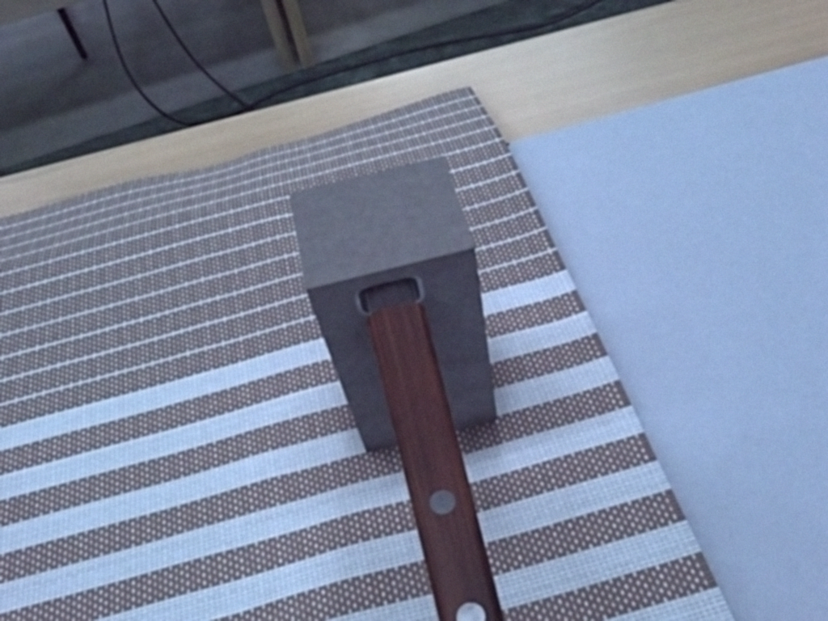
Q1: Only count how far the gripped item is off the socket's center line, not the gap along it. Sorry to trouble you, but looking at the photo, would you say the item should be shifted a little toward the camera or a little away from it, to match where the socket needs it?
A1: away
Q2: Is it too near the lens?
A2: Yes
